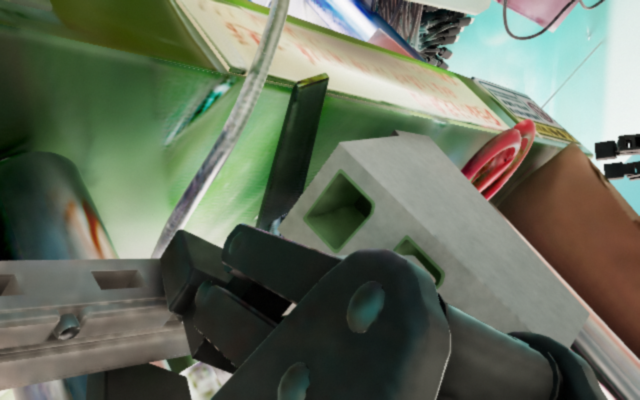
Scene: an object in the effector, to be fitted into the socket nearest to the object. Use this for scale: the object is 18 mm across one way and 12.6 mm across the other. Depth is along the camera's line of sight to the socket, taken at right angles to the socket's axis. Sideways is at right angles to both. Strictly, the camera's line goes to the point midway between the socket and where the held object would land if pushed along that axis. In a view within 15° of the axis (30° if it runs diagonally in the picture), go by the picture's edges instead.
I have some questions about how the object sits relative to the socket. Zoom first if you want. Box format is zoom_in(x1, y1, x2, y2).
zoom_in(310, 200, 500, 390)
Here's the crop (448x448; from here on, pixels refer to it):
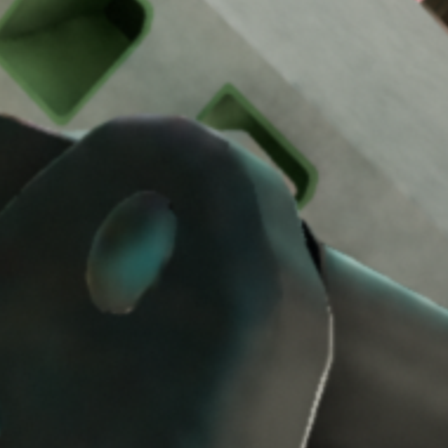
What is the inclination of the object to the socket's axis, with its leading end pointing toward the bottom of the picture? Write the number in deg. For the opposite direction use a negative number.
11
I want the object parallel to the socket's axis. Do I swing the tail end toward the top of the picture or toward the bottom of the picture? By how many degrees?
Down, 11 deg
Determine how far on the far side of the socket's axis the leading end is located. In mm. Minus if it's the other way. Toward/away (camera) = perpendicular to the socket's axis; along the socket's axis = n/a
-5
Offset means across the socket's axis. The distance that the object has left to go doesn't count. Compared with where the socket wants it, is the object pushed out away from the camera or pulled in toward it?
Pulled in
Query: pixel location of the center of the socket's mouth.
(223,190)
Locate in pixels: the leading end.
(232,202)
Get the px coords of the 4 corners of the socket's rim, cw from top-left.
(227,90), (318,181), (218,287), (134,198)
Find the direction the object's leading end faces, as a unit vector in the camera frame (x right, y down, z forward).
[0.56, 0.06, 0.83]
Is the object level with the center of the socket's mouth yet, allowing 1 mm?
No
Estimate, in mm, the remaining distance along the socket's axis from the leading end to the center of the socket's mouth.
9 mm
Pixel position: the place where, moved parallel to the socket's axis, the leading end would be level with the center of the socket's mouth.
(256,188)
